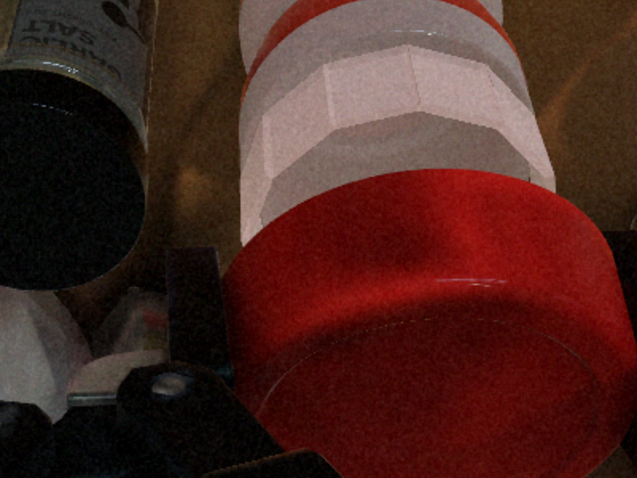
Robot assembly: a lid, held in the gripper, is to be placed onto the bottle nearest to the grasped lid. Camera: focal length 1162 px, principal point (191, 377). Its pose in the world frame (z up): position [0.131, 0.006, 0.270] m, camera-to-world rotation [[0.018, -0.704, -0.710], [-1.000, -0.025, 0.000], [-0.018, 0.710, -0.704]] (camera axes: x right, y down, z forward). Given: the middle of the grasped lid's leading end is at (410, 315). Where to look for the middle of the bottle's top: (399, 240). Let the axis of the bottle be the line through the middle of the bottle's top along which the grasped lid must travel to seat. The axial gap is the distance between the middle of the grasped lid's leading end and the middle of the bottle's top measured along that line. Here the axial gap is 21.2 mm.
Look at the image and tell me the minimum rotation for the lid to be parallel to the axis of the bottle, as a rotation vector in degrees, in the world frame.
[-1, 7, 0]

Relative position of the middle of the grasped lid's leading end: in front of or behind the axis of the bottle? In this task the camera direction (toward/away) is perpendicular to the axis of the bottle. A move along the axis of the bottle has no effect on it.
in front

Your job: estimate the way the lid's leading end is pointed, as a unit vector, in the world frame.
[0.12, 0.01, -0.99]

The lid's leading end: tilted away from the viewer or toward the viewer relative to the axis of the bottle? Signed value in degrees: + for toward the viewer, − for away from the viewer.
6.6

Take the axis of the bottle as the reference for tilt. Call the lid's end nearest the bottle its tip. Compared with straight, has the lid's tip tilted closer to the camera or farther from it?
Closer to the camera.

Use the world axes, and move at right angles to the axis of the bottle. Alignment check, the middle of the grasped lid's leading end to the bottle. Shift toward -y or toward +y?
-y

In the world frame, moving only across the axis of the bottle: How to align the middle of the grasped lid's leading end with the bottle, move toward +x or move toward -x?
-x

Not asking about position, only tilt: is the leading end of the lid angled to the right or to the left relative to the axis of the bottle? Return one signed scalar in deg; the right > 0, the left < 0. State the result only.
1.3
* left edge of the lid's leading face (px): (217, 345)
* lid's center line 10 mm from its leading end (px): (418, 372)
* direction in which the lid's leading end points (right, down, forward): [0.01, -0.79, 0.62]
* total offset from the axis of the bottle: 3.9 mm
